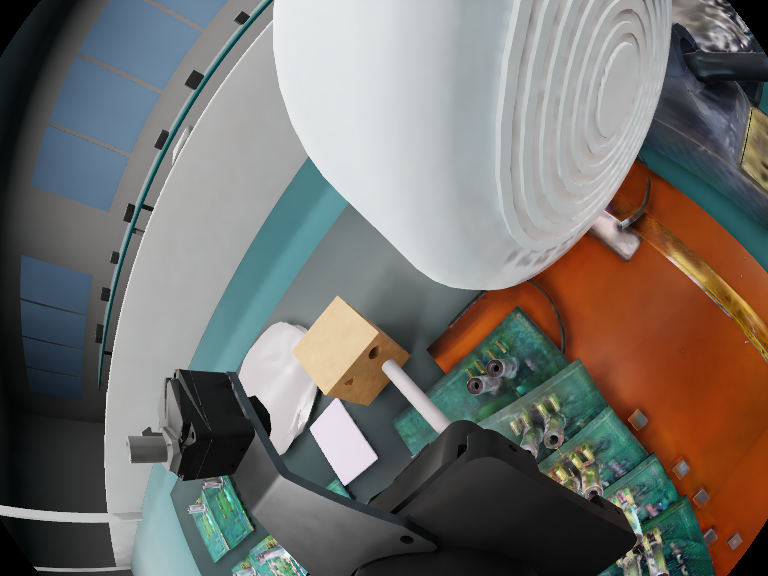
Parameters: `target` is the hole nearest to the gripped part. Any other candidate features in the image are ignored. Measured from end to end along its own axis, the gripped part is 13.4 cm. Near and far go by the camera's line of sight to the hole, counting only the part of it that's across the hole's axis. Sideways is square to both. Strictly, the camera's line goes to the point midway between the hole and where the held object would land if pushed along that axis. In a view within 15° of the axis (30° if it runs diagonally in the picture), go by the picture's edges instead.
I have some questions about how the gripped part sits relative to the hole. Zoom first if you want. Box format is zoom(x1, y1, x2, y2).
zoom(340, 310, 440, 410)
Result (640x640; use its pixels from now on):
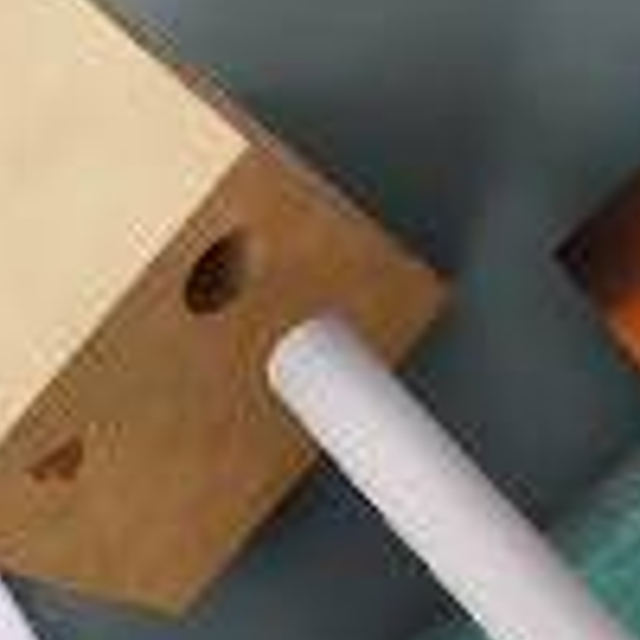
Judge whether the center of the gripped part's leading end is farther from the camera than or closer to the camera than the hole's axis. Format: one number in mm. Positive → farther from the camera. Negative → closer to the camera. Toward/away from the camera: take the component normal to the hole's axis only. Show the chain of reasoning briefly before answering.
Leading end at (303, 348), hole at (226, 270)
Gap along the axis ≈ 8.3 mm
Pushed straight in, it lands at (252, 301)
Its miss has a component of 40.0 px farther from the camera
Scale that way ≈ 4.79 px/mm
Offset = 40.0 / 4.79 = 8.4 mm
Answer: 8.4
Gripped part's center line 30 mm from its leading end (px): (481, 548)
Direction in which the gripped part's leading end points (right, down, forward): [-0.56, -0.51, 0.64]
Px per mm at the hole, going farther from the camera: 5.0
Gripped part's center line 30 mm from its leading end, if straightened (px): (504, 531)
